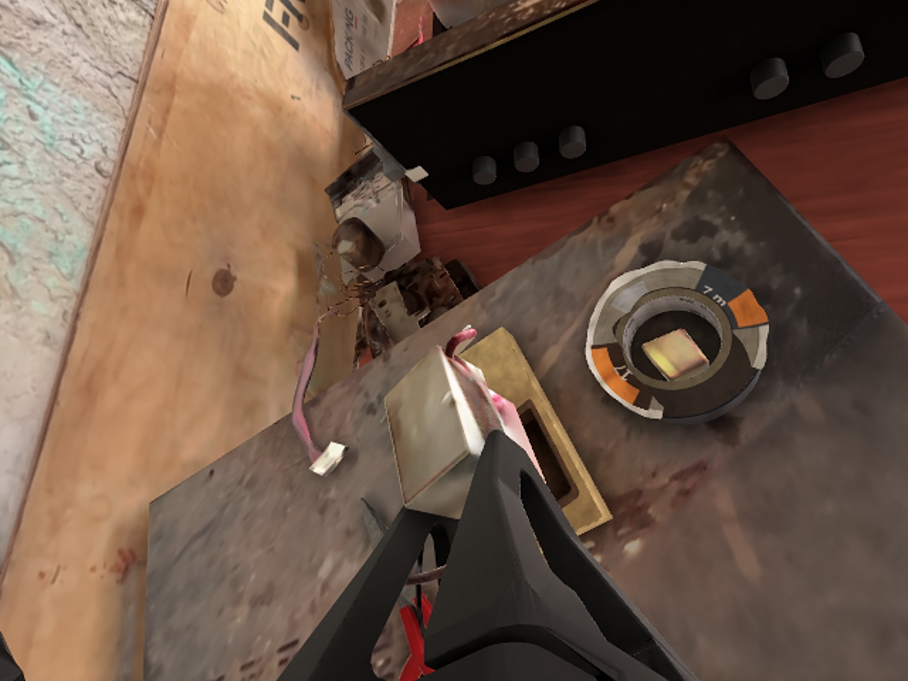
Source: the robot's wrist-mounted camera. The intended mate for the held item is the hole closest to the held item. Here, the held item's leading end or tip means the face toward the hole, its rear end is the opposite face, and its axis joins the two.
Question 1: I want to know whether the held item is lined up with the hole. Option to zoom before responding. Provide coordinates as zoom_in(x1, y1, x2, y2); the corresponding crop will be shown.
zoom_in(380, 340, 610, 570)
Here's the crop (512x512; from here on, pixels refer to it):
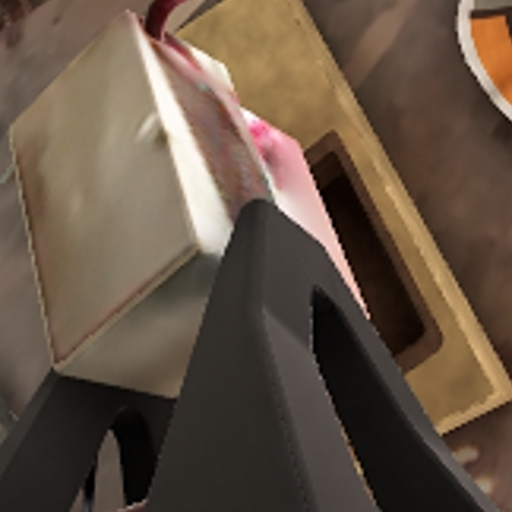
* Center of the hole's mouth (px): (328, 273)
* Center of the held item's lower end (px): (286, 263)
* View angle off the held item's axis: 36°
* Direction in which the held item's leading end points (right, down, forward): [0.64, 0.37, 0.67]
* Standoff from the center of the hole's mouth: 18.7 mm
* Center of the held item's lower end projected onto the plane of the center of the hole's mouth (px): (326, 274)
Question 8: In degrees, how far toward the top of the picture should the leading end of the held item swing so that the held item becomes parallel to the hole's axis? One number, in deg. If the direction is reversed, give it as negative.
2
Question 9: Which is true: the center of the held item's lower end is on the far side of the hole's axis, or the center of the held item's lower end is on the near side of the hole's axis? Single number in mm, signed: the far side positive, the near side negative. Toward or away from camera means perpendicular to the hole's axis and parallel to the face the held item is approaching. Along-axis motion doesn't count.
0.4
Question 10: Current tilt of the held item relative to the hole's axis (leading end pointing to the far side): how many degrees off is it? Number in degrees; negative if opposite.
-13
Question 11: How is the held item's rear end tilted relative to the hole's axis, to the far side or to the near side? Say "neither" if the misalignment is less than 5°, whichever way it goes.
Far side
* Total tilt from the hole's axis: 13°
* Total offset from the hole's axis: 0.5 mm
